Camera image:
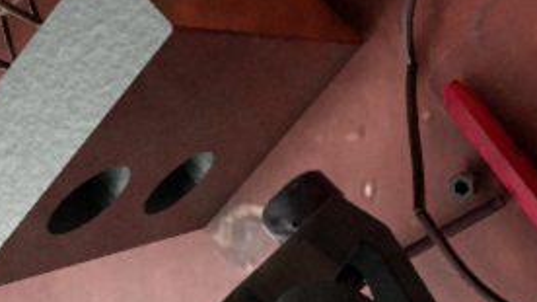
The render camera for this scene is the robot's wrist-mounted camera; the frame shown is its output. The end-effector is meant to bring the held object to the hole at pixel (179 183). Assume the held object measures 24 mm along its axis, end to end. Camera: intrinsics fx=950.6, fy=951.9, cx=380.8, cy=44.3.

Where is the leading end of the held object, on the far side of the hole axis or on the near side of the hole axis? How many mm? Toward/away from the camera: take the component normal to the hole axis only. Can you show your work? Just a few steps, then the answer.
Leading end at (286, 193), hole at (179, 183)
Gap along the axis ≈ 19.6 mm
Pushed straight in, it lands at (226, 126)
Its miss has a component of 12.0 px to the near side
Scale that way ≈ 1.52 px/mm
Offset = 12.0 / 1.52 = 7.9 mm
Answer: 7.9 mm to the near side
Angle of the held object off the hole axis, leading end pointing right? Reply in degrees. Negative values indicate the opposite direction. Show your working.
Leading end at (286, 193)
20 mm back along its center line: (351, 265)
If it were straight, that would be at (351, 265)
The difference has a component of 0.1 px left
At about 5.08 px/mm, that's 0.1 / 5.08 = 0.0 mm
Its back end leans asin(0.0 / 20) = 0° that way
Answer: 0
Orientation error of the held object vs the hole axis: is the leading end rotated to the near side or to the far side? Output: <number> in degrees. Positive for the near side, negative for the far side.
0
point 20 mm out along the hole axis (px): (237, 252)
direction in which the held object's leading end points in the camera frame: [-0.68, -0.68, 0.28]
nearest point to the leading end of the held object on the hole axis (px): (236, 250)
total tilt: 0°
